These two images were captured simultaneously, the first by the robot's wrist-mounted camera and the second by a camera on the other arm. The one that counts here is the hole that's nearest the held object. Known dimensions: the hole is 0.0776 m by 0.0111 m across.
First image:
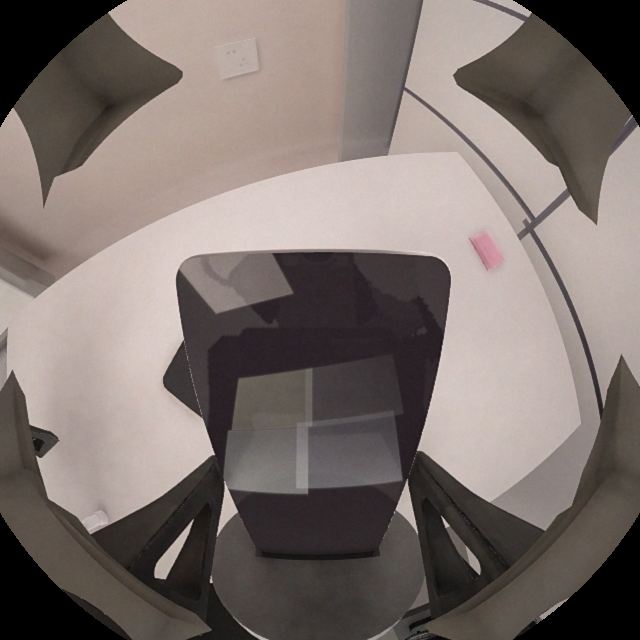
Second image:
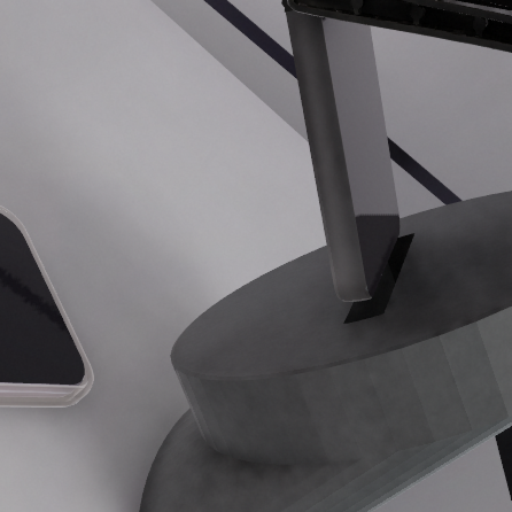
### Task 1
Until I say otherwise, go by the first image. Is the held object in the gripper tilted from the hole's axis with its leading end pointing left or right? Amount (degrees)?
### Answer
0.0 deg
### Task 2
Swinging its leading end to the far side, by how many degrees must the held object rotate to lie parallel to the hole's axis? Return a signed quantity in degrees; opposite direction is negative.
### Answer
-10.0
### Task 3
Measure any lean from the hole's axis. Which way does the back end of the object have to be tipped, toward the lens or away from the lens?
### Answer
Away from the lens
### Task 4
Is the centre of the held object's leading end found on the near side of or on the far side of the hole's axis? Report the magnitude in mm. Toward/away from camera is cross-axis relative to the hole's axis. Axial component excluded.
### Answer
Far side, 2 mm
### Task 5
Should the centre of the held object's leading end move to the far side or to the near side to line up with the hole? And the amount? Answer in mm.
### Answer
Near side, 2 mm
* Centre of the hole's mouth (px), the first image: (317, 553)
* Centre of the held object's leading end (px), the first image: (317, 549)
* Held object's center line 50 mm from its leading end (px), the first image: (316, 514)
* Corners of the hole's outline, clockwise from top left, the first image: (257, 543), (377, 543), (380, 556), (254, 556)
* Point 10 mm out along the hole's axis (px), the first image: (317, 546)
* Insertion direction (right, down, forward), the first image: [0.01, 0.99, 0.14]
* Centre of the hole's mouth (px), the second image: (382, 274)
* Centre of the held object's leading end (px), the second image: (372, 266)
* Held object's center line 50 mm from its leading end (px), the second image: (345, 99)
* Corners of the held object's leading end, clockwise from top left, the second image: (374, 236), (401, 233), (371, 303), (339, 307)
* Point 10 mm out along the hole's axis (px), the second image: (371, 243)
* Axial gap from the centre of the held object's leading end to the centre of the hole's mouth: 3 mm
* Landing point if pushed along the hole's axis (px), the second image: (376, 276)
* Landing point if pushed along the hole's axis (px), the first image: (317, 551)
